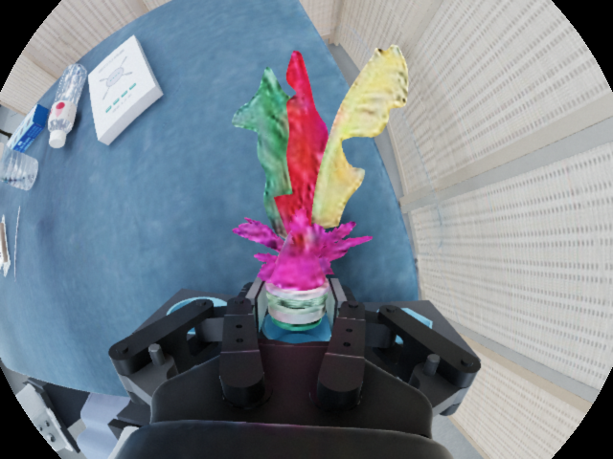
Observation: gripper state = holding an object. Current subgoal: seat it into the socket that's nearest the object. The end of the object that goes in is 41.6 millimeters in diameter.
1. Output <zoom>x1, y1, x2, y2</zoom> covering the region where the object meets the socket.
<zoom>150, 120, 460, 430</zoom>
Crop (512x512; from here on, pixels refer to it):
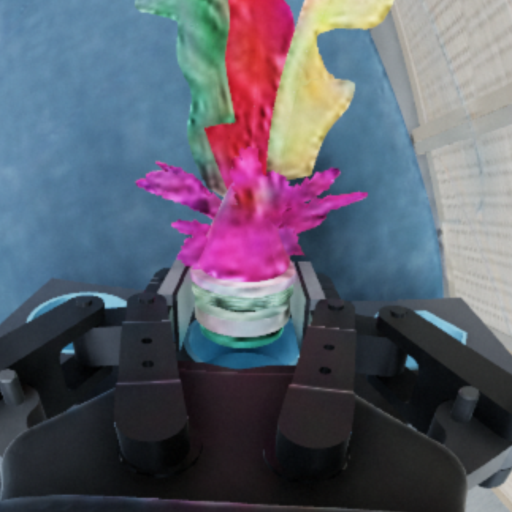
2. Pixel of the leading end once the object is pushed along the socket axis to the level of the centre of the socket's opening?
[241, 333]
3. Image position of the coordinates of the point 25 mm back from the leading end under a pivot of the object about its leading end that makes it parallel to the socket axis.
[243, 273]
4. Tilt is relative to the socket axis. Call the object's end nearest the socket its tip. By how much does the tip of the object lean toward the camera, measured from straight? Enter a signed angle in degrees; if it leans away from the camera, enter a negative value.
4°
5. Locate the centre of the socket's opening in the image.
[246, 337]
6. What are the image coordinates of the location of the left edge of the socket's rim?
[189, 335]
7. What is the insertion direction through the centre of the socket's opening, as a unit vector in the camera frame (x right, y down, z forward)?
[-0.04, 0.98, 0.21]
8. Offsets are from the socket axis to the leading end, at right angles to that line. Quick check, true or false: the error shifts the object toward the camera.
False
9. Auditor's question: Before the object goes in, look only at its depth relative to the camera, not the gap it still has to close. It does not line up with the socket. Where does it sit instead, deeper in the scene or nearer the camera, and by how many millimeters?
Deeper in the scene, 4 mm
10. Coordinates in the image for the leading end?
[241, 326]
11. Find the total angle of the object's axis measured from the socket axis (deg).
4
